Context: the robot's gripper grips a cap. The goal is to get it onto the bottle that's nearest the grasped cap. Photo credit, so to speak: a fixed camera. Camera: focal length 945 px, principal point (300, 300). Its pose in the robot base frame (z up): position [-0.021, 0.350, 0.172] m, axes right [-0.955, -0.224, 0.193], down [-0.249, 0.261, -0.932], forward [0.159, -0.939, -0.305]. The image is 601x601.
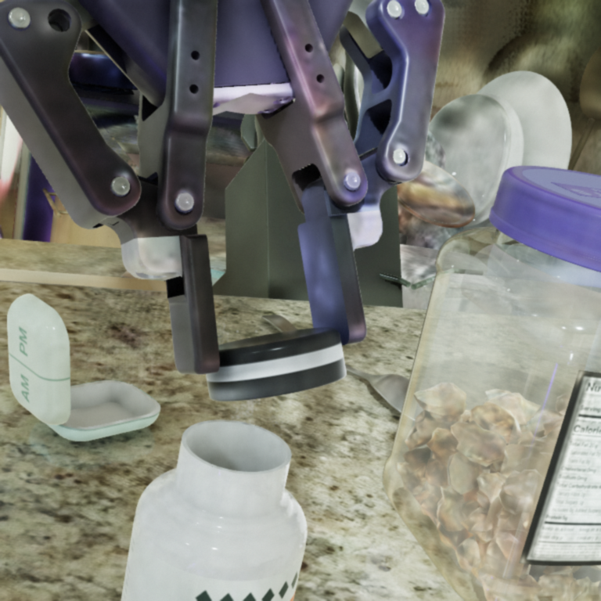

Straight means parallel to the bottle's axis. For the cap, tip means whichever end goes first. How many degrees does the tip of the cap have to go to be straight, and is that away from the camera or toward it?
16°, away from the camera
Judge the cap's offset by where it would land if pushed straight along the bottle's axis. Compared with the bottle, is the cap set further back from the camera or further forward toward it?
Further back
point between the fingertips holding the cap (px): (276, 358)
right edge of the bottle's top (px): (291, 456)
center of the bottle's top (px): (237, 445)
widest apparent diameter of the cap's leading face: 139 px
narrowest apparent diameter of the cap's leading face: 17 px
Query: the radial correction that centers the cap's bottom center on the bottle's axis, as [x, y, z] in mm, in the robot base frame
[6.3, 11.8, 0.0]
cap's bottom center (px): (278, 386)
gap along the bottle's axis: 15.8 mm
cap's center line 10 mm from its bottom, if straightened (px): (285, 355)
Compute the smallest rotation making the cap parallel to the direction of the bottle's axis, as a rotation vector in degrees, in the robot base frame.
[-11, -24, 0]
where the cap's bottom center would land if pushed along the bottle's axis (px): (268, 435)
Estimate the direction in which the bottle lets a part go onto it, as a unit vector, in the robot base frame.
[0.00, 0.00, -1.00]
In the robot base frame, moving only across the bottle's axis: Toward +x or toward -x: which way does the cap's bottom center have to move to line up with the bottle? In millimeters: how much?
+x, 6.3 mm
